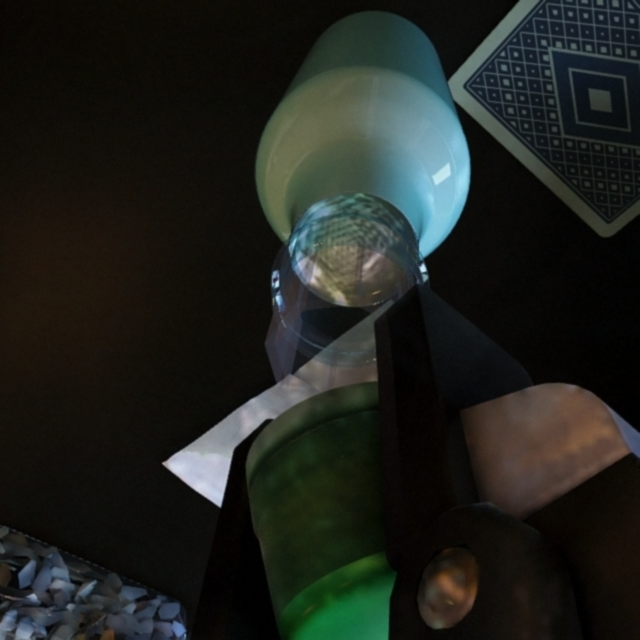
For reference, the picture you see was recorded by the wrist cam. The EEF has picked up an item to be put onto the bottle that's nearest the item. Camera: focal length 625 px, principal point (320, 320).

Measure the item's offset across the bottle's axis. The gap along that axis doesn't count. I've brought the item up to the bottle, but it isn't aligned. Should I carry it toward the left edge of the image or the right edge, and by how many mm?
The left edge, 2.1 mm
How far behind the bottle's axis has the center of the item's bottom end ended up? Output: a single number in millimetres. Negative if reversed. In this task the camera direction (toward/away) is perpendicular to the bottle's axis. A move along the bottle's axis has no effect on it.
4.8
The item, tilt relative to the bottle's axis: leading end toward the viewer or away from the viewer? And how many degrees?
toward, 11 degrees
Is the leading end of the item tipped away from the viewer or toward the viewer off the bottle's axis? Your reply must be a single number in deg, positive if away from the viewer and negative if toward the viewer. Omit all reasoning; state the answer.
-11
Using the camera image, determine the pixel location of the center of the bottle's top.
(341, 359)
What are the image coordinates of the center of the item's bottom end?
(349, 449)
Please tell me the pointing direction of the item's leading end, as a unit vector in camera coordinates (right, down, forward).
[-0.23, -0.68, 0.69]
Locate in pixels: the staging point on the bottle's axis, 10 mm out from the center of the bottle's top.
(335, 409)
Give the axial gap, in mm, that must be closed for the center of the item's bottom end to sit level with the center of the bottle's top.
11.5 mm
